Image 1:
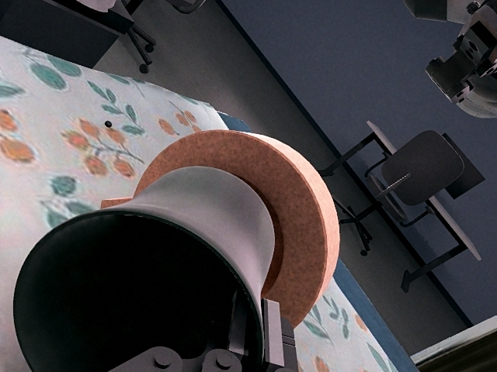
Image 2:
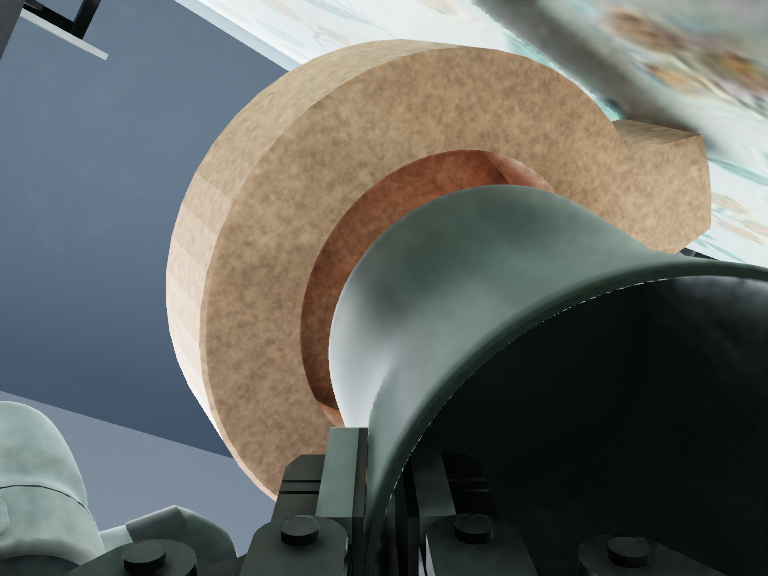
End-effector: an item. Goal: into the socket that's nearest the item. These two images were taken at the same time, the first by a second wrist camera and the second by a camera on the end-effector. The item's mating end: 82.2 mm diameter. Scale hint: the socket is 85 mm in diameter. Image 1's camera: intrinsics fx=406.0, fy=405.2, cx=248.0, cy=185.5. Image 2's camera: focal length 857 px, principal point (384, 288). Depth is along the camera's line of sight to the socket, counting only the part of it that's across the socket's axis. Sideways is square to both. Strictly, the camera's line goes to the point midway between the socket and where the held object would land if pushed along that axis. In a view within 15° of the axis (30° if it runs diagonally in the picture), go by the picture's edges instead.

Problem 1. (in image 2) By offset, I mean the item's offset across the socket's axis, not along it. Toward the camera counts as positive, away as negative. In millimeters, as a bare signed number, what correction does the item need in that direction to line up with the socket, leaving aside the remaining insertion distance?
5.5

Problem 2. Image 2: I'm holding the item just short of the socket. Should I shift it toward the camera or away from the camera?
I should shift it toward the camera.

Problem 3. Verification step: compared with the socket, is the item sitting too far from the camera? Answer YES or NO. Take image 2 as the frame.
YES

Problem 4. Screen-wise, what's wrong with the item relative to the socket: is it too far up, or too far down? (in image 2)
It's too far down on the screen.

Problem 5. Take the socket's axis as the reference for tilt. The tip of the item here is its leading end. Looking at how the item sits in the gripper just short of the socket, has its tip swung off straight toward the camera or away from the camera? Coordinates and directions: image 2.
Its tip has swung 16° away from the camera.

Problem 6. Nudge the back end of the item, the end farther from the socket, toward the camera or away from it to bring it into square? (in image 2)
Away from it
